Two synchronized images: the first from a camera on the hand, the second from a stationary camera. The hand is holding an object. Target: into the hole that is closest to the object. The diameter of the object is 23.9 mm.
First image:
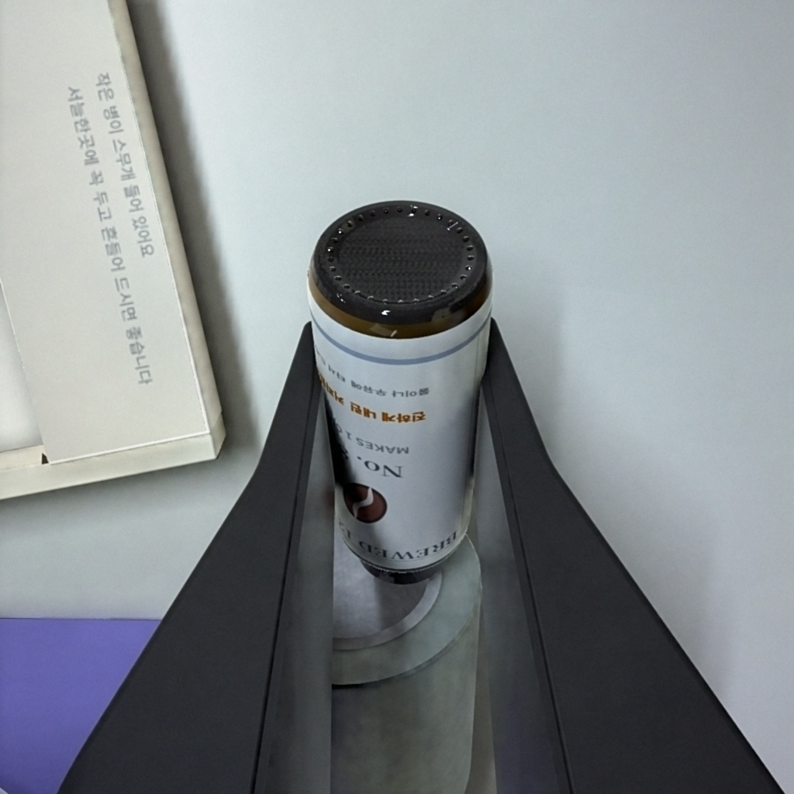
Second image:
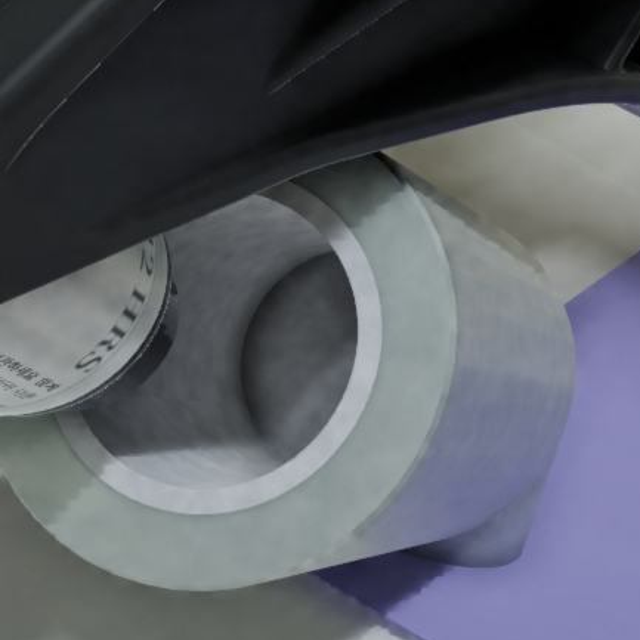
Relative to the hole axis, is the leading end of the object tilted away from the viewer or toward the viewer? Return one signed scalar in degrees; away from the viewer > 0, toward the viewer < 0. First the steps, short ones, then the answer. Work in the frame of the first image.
If it were straight, the object would be seen about 43° from end-on
It's seen about 30° from end-on
Its tail end leans 43 - 30 = 13° toward the viewer, so its leading end points away from the viewer
Answer: 13

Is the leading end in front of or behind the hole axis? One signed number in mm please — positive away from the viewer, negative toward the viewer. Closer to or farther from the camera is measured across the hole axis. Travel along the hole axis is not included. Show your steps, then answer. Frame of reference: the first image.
The first image: leading end at (402, 541), hole at (348, 572)
The second image: leading end at (86, 321), hole at (211, 337)
Let g be the gap along the axis, d the offset away from the first image's camera, and s the offset to the right in the first image
s ≈ 10.3 mm
In the first image it looks 4.6 mm out along the axis: 0.66 g + 0.75 d - 0.03 s = 4.6
In the second image it looks 0.5 mm across the axis (down is positive): 0.97 d - 0.26 s = 0.5
Solving: g = 3.7 mm, d = 3.3 mm
Answer: 3.3

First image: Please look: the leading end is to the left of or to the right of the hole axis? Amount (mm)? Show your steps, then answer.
Leading end at (402, 541), hole at (348, 572)
Gap along the axis ≈ 3.8 mm
Pushed straight in, it lands at (403, 555)
Its miss has a component of 55.0 px to the right
Scale that way ≈ 5.36 px/mm
Offset = 55.0 / 5.36 = 10.3 mm
Answer: right, 10.3 mm

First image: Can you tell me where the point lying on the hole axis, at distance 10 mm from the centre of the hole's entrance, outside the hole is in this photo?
(345, 534)

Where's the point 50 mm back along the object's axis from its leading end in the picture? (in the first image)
(401, 361)

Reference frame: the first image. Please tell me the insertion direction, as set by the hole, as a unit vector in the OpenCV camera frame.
[0.02, 0.80, 0.61]

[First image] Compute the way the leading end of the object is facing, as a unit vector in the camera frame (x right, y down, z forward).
[0.01, 0.64, 0.77]

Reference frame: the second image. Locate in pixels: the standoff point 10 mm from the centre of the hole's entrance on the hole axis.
(160, 328)

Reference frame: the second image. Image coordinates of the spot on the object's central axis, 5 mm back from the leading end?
(62, 305)

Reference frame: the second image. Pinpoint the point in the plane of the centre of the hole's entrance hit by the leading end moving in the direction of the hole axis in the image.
(107, 324)
